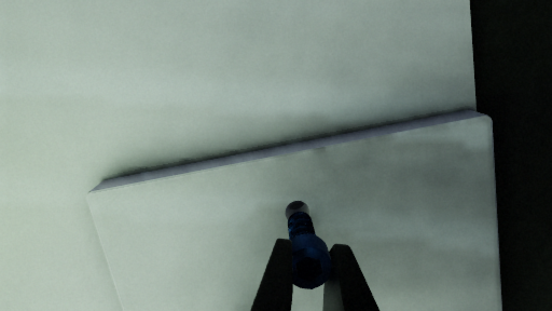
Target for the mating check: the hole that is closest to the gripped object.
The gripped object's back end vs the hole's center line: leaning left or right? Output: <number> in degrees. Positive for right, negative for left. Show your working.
Leading end at (299, 222)
20 mm back along its center line: (305, 252)
If it were straight, that would be at (306, 250)
The difference has a component of 1.0 px left
At about 3.53 px/mm, that's 1.0 / 3.53 = 0.3 mm
Its back end leans asin(0.3 / 20) = 1° that way, so its leading end points right
Answer: -1
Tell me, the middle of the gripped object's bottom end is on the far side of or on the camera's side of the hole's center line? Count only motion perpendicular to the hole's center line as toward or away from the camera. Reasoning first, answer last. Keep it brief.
Leading end at (299, 222), hole at (297, 212)
Gap along the axis ≈ 16.6 mm
Pushed straight in, it lands at (295, 204)
Its miss has a component of 8.6 px towards the camera
Scale that way ≈ 2.51 px/mm
Offset = 8.6 / 2.51 = 3.4 mm
Answer: camera's side
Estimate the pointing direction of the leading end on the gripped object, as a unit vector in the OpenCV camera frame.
[-0.03, -0.28, 0.96]
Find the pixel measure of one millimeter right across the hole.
2.7
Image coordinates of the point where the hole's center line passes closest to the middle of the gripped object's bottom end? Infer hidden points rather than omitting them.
(302, 231)
